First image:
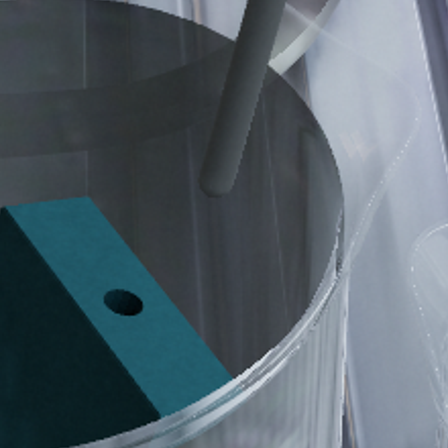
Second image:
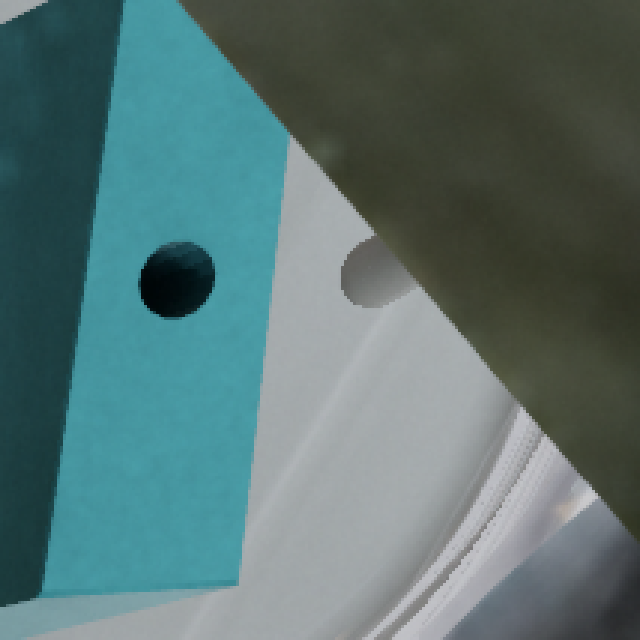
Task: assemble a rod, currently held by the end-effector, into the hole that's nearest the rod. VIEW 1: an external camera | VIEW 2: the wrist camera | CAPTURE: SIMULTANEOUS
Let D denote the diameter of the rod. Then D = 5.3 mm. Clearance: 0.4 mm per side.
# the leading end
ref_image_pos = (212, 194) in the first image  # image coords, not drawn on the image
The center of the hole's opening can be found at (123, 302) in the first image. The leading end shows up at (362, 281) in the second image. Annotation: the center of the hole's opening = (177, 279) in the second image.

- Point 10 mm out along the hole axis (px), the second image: (232, 259)

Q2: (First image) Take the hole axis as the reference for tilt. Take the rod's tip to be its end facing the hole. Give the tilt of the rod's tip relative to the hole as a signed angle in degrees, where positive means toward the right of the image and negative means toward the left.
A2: +6°

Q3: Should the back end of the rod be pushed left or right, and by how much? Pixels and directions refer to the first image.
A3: Right, 6°
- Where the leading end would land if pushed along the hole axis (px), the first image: (162, 313)
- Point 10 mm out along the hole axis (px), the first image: (144, 251)

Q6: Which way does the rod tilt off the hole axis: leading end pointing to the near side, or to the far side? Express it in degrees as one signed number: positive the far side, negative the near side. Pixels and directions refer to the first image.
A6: -1
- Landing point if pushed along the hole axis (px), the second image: (231, 325)

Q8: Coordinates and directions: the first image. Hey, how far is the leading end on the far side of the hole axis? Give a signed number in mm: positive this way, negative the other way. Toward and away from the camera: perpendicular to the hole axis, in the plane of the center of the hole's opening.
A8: 0.8

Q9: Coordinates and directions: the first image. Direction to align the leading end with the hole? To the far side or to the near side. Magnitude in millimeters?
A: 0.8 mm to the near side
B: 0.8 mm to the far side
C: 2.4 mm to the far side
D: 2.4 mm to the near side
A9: A
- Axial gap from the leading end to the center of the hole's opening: 22.8 mm
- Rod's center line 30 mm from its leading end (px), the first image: (261, 20)

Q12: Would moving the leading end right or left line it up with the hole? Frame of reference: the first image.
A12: Left

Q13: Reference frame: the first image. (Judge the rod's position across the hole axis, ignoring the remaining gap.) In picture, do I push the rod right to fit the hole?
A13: No

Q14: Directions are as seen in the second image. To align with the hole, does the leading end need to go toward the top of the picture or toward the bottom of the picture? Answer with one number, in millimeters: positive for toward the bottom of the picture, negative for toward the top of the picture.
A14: -5.1

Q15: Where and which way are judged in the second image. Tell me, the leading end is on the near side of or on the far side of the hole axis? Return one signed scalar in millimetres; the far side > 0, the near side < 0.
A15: 3.4
